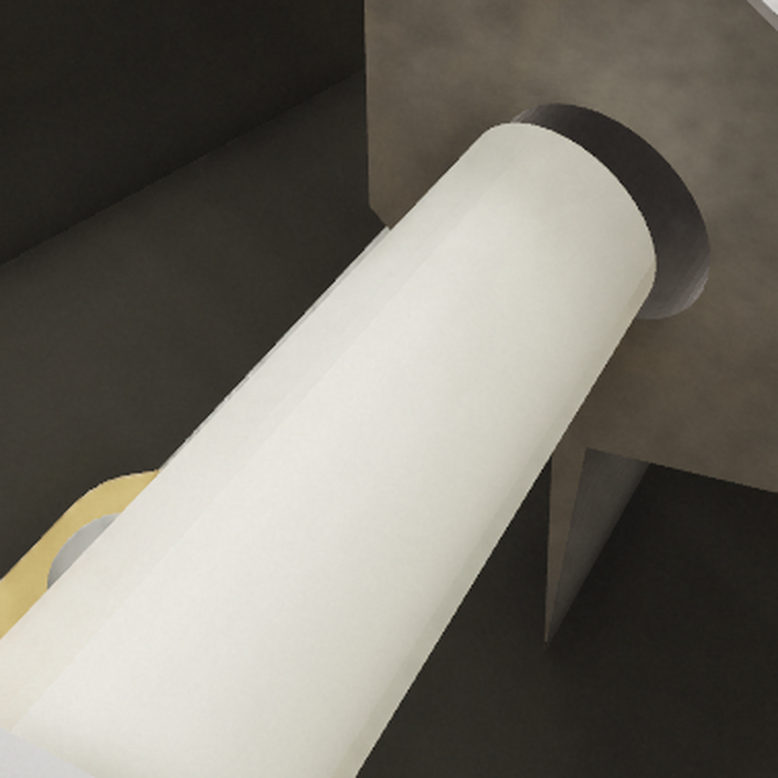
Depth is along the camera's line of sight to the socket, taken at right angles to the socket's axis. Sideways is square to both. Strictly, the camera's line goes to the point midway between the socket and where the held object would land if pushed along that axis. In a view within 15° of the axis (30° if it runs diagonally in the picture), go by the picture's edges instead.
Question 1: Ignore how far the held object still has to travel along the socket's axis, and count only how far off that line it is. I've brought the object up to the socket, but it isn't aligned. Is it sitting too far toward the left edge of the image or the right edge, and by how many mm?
The left edge, 2 mm

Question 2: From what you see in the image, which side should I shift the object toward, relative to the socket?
The right

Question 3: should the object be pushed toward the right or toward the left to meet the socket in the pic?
toward the right

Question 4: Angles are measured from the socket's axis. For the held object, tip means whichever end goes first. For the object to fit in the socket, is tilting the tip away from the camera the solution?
Yes

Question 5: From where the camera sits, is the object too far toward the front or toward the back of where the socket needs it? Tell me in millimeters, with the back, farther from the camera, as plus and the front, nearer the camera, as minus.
-1 mm

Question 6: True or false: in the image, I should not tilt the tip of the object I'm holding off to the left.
True

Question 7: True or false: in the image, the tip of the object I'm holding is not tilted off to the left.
False
